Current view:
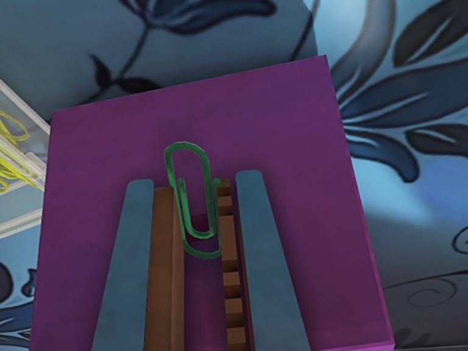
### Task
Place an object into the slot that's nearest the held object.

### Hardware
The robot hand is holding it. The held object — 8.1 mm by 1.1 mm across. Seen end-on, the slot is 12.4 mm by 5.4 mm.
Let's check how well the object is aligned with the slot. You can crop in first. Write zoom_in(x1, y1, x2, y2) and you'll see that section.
zoom_in(110, 111, 350, 351)
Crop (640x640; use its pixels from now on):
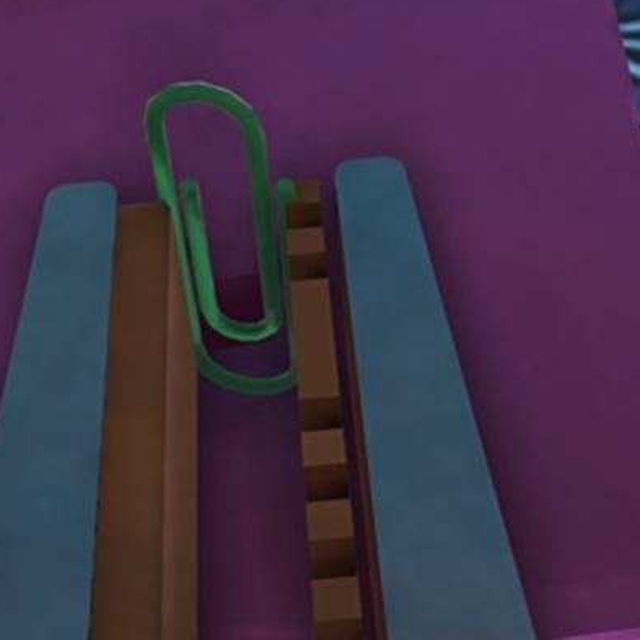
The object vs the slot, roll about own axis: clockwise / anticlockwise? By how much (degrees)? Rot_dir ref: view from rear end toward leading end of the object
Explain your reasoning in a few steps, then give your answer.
Across its leading end, its midline runs from x=208, y=384 to x=294, y=396
Matched to the slot, that would run from x=207, y=394 to x=295, y=387
So it's rolled about 14° clockwise
Answer: Clockwise, 14°
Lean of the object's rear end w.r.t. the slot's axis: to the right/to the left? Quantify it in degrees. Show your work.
Leading end at x=251, y=390
20 mm back along its center line: x=226, y=201
If it were straight, that would be at x=162, y=271
The difference has a component of 56.4 px to the right
At about 17.2 px/mm, that's 56.4 / 17.2 = 3.3 mm
Its rear end leans asin(3.3 / 20) = 9° that way, so its leading end points to the left
Answer: Right, 9°
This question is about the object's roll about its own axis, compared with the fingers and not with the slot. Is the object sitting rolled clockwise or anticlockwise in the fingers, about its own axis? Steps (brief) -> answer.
Across its leading end, its midline runs from x=208, y=384 to x=294, y=396
Square in the fingers, that would run from x=207, y=394 to x=295, y=387
So it's rolled about 15° clockwise
Answer: Clockwise
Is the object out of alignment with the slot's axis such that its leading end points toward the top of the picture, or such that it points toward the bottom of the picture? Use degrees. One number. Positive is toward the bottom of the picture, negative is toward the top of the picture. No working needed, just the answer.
13
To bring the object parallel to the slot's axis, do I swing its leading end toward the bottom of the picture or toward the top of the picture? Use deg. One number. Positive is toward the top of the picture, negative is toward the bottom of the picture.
13
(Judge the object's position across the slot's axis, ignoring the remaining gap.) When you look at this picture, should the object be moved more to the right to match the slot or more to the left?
left
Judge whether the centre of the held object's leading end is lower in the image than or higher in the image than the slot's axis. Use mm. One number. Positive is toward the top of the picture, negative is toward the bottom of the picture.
-6.1
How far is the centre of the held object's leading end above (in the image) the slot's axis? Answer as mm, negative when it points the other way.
-6.1
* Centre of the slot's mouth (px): x=192, y=318
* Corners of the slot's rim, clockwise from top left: x=108, y=298, x=274, y=270, x=280, y=339, x=109, y=367
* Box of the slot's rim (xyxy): [108, 270, 280, 367]
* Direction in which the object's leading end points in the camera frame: [0.03, 0.66, 0.75]
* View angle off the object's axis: 33°
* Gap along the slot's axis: 1.1 mm
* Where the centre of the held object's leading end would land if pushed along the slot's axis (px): x=255, y=396
